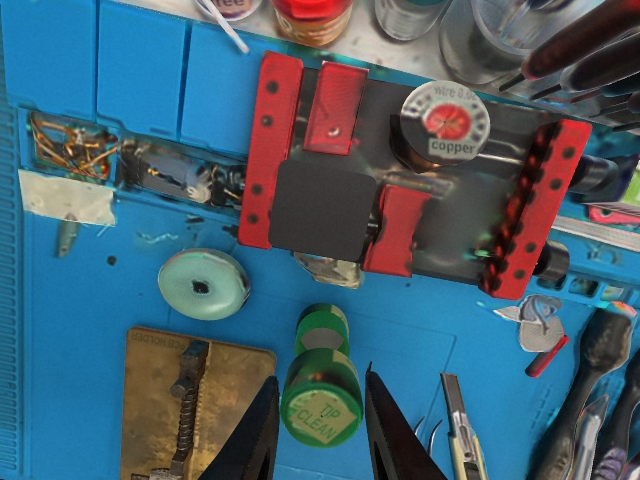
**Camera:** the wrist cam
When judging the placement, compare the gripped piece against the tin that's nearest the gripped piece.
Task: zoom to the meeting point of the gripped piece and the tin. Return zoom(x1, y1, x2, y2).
zoom(240, 290, 410, 460)
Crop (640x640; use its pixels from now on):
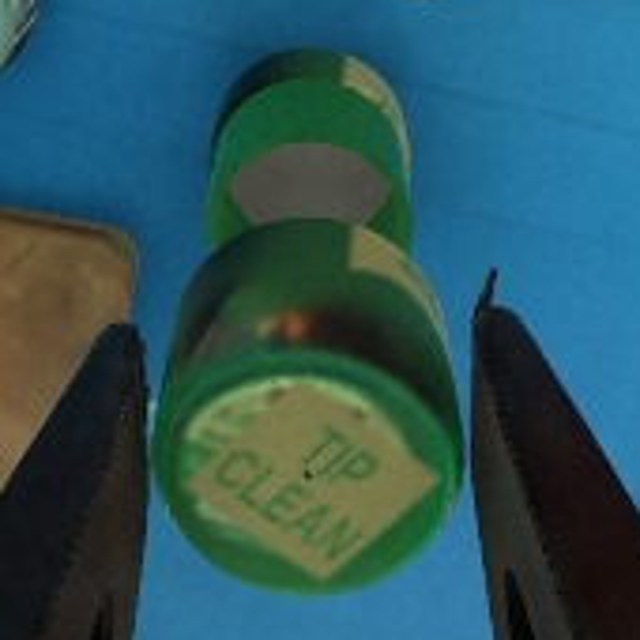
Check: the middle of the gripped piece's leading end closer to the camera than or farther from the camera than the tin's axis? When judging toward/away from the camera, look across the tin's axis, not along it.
Farther
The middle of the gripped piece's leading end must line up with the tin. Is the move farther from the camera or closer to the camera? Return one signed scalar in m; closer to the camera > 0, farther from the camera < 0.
0.0032
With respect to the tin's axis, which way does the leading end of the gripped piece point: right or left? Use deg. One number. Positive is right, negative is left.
0
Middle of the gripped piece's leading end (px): (309, 340)
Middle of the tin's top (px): (308, 227)
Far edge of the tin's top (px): (308, 319)
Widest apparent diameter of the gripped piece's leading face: 271 px
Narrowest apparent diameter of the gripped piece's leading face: 239 px
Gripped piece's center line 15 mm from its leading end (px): (307, 456)
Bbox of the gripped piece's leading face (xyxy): [175, 218, 444, 457]
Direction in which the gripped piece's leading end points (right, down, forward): [0.02, -0.17, 0.99]
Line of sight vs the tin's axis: 35°
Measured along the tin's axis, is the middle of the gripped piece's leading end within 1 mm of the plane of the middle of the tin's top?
No
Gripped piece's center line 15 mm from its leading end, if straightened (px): (308, 459)
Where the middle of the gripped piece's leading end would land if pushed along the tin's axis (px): (310, 249)
